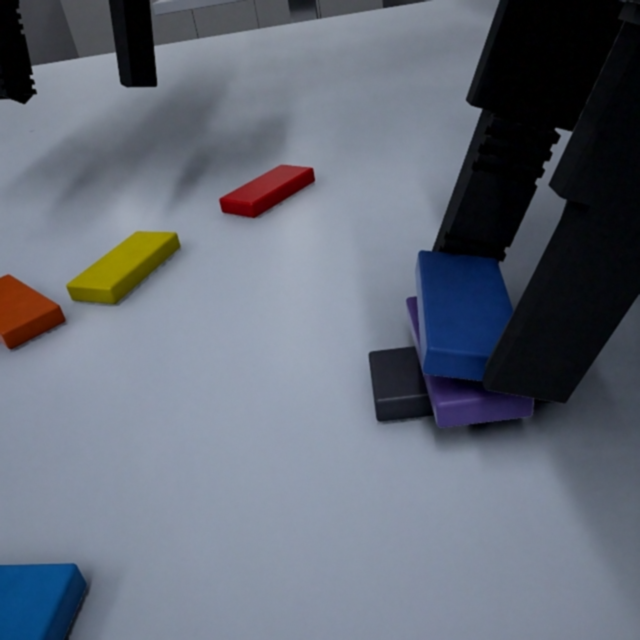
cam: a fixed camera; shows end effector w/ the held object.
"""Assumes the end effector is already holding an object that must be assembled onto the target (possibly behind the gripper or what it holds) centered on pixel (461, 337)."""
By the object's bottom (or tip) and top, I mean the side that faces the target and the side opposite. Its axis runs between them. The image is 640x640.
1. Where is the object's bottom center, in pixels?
(461,322)
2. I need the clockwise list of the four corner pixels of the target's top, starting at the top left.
(404,296), (481,285), (537,392), (435,405)
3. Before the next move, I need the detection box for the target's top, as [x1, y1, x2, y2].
[404, 285, 537, 405]
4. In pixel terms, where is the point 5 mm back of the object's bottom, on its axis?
(465,303)
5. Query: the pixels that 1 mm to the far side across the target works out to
2.5
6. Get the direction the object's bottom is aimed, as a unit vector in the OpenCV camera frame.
[-0.08, 0.84, 0.54]
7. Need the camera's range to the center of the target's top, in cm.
14.3 cm
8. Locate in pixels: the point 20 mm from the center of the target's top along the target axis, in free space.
(459,260)
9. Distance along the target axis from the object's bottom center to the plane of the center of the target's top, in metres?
0.004 m
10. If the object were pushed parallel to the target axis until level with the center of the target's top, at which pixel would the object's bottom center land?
(461,337)
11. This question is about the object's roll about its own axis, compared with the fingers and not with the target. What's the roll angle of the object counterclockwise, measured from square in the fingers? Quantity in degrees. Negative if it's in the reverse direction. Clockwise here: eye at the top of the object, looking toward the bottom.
-7
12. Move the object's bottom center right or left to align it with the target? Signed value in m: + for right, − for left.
0.000
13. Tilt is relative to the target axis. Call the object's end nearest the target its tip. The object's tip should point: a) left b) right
b
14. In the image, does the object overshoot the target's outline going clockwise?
Yes.
